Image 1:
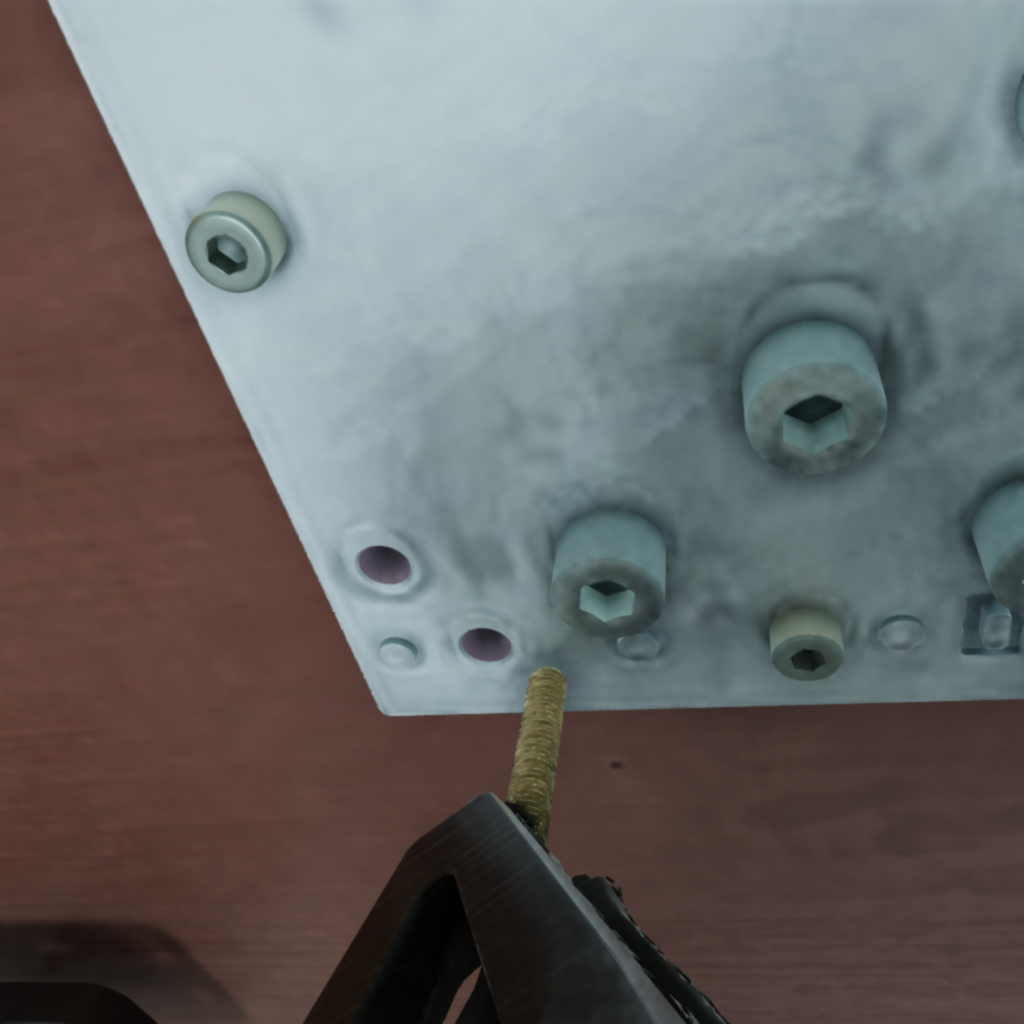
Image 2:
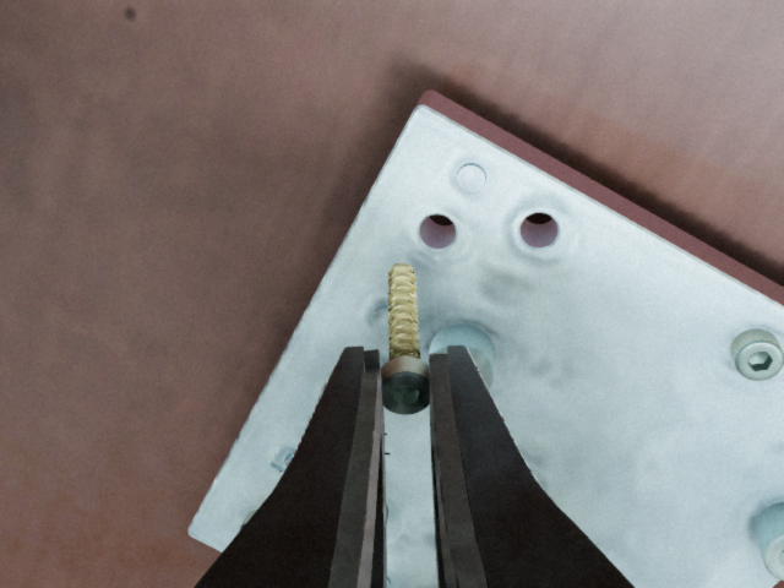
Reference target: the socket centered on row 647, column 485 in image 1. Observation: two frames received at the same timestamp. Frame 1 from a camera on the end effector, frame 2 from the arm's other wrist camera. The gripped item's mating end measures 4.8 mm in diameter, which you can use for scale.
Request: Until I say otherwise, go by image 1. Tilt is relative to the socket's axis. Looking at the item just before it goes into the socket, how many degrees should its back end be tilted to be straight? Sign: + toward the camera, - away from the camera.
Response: -12°
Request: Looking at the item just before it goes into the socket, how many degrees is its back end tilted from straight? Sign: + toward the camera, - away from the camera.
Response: +12°
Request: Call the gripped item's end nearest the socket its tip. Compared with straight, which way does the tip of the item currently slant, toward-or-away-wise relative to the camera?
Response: Away from the camera
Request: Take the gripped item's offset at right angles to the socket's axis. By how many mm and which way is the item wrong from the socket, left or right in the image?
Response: 9 mm right
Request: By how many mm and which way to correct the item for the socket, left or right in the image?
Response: 9 mm left
